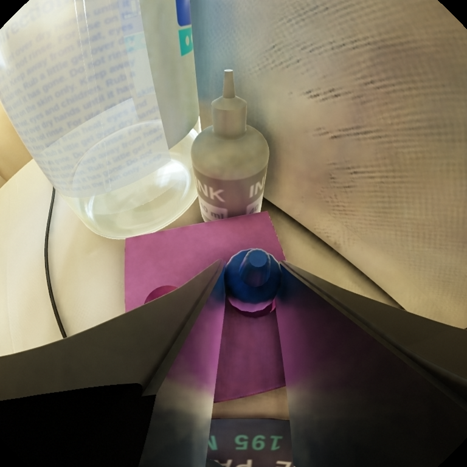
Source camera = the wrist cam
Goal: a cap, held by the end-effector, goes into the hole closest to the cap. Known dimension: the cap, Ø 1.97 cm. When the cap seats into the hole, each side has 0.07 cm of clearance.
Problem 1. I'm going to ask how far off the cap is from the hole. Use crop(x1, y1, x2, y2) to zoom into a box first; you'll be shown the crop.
crop(190, 230, 300, 340)
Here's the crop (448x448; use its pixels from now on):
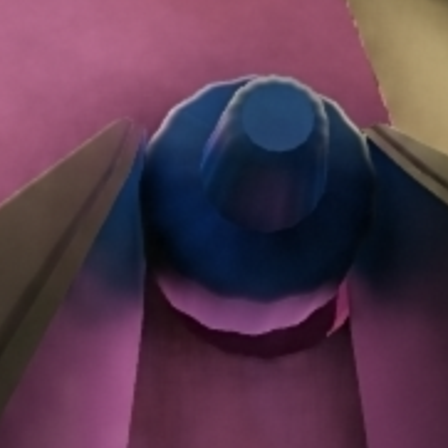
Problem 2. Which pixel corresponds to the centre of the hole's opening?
[262, 254]
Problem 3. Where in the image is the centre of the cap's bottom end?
[248, 225]
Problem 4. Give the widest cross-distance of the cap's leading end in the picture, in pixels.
220 px
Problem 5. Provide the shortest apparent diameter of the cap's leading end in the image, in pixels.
208 px
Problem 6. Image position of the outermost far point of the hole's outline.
[287, 160]
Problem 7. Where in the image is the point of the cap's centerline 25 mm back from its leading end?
[273, 133]
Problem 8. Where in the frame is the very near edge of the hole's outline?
[233, 355]
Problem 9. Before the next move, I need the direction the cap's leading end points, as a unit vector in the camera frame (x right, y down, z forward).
[0.01, 0.46, 0.89]
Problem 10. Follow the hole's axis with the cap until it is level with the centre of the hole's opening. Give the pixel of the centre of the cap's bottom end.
[242, 252]
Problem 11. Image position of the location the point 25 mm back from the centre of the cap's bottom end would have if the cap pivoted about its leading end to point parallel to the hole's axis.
[276, 106]
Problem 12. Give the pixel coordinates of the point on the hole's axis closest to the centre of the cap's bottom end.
[270, 228]
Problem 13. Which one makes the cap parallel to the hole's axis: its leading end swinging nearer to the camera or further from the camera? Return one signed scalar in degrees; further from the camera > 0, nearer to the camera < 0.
-4.3
